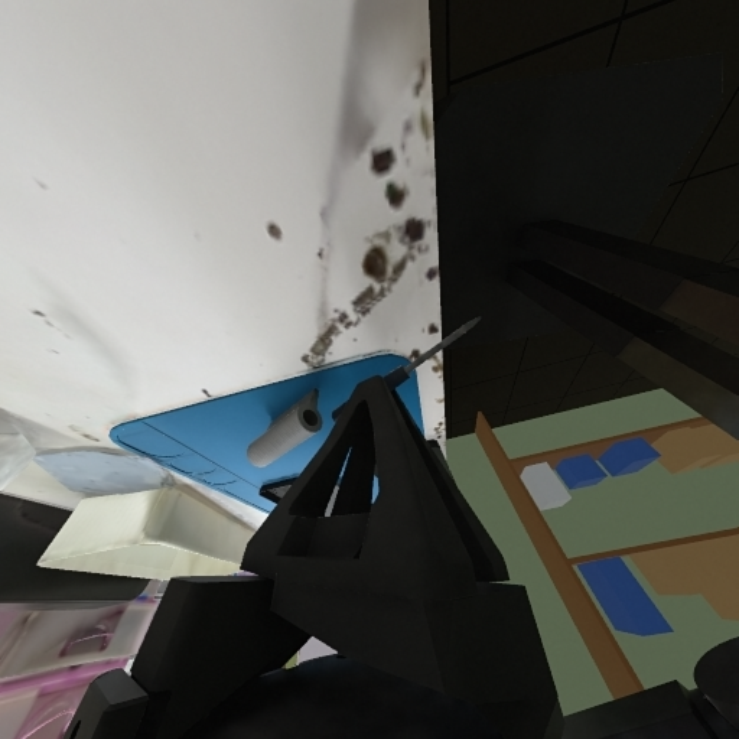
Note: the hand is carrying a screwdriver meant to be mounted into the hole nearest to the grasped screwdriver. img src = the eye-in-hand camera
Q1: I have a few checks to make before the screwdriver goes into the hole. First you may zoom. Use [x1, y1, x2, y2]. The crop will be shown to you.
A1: [240, 350, 390, 500]
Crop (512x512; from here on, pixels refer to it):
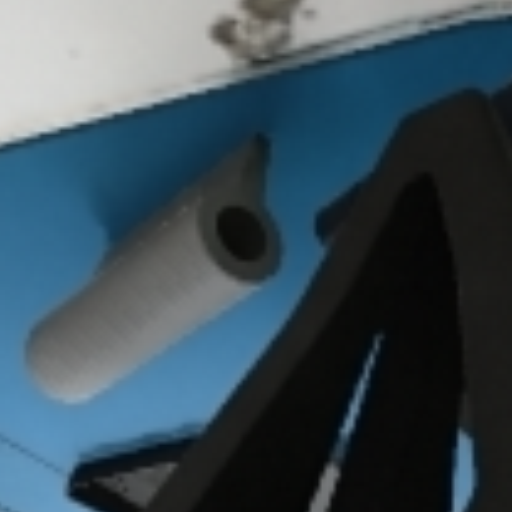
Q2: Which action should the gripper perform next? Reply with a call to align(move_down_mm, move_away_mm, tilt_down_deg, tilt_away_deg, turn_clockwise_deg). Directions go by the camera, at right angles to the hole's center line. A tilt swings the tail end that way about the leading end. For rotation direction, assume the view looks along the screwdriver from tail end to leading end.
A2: align(-7.9, -6.9, 0, -5, 0)
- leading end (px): x=328, y=234
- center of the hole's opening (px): x=242, y=232
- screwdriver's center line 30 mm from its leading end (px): x=477, y=135
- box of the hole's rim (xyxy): [216, 204, 267, 262]
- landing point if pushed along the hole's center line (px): x=293, y=257
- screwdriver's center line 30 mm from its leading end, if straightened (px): x=472, y=139
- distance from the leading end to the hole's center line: 10 mm
